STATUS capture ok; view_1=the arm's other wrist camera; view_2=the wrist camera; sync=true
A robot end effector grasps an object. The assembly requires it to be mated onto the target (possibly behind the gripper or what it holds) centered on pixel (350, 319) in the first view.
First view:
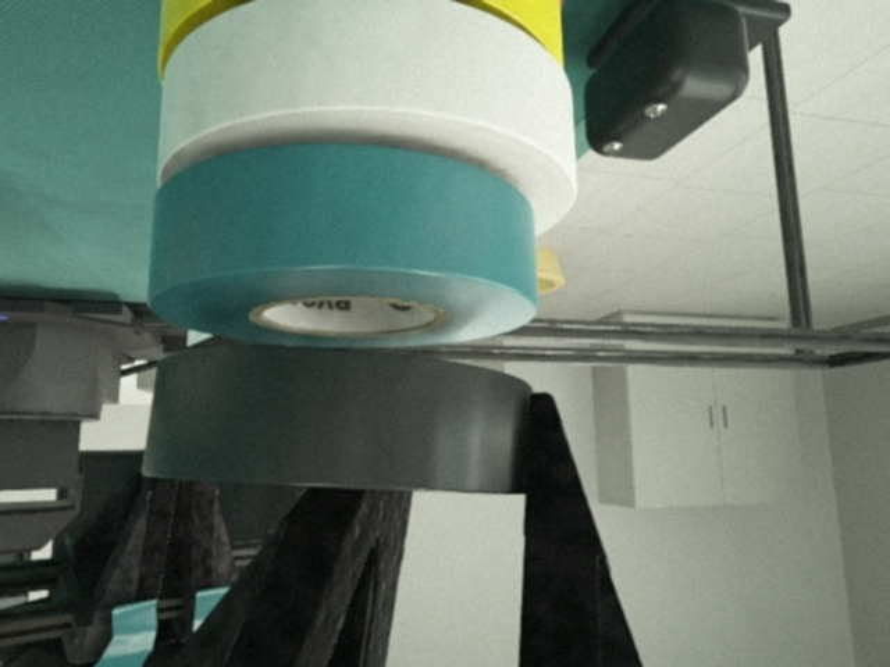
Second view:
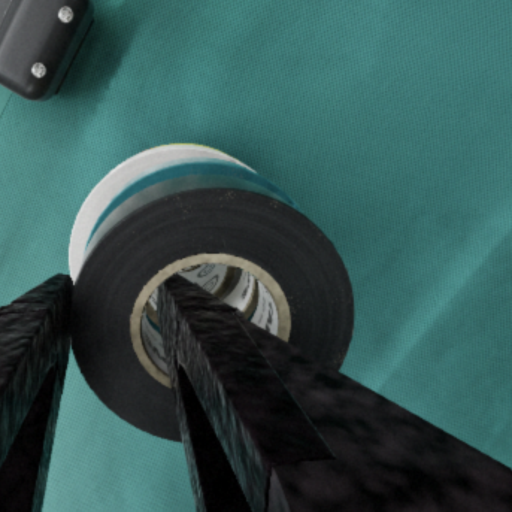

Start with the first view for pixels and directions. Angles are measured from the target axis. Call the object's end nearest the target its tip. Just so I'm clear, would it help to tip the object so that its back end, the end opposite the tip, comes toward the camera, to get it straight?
No
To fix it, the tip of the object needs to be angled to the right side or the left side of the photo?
It needs to be angled to the left side.
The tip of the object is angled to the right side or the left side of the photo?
It is angled to the right side.
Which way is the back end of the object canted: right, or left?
It's canted left.
